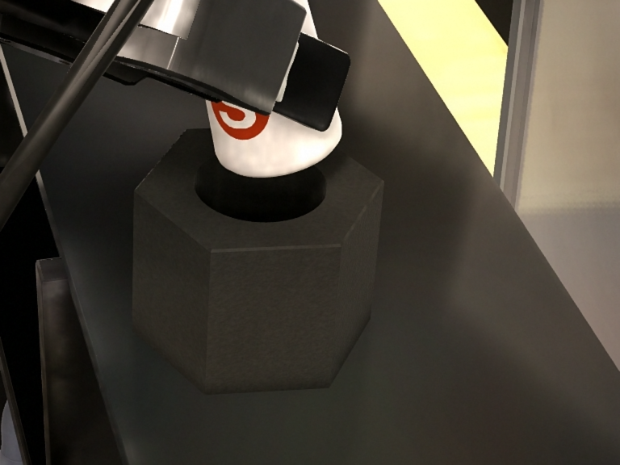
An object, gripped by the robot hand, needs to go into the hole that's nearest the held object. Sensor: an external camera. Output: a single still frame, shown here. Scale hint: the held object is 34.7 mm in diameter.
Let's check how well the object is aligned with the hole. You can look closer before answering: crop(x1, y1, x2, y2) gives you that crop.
crop(160, 40, 480, 360)
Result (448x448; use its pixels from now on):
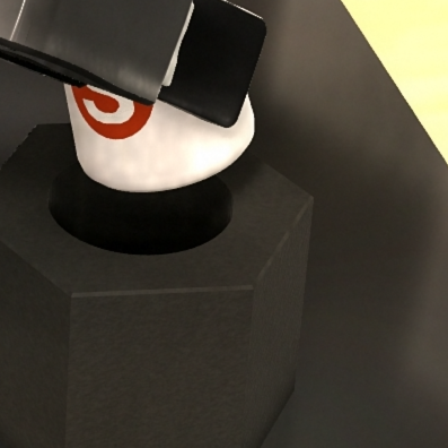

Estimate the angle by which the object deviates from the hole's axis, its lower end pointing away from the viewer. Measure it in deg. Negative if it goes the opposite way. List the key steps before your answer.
Lower end at (169, 152)
10 mm back along its center line: (158, 107)
If it were straight, that would be at (172, 108)
The difference has a component of 1.9 px away from the viewer
At about 2.77 px/mm, that's 1.9 / 2.77 = 0.7 mm
Its top leans asin(0.7 / 10) = 4° that way, so its lower end points toward the viewer
So: -4

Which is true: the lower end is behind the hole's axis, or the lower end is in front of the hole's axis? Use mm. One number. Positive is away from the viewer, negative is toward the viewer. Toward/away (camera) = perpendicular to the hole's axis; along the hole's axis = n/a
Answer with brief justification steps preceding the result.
Lower end at (169, 152), hole at (140, 201)
Gap along the axis ≈ 9.7 mm
Pushed straight in, it lands at (166, 194)
Its miss has a component of 8.2 px away from the viewer
Scale that way ≈ 2.86 px/mm
Offset = 8.2 / 2.86 = 2.9 mm
So: 2.9

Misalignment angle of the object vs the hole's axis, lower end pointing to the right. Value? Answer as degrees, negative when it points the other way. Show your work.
Lower end at (169, 152)
10 mm back along its center line: (158, 107)
If it were straight, that would be at (172, 108)
The difference has a component of 13.5 px to the left
At about 5.25 px/mm, that's 13.5 / 5.25 = 2.6 mm
Its top leans asin(2.6 / 10) = 15° that way, so its lower end points to the right
So: 15

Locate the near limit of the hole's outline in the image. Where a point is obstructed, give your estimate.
(137, 254)

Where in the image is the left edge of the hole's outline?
(47, 195)

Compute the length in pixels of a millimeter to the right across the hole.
5.2

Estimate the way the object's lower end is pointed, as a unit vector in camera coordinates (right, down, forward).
[0.19, 0.84, 0.50]

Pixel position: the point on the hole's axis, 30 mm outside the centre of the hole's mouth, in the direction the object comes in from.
(148, 67)
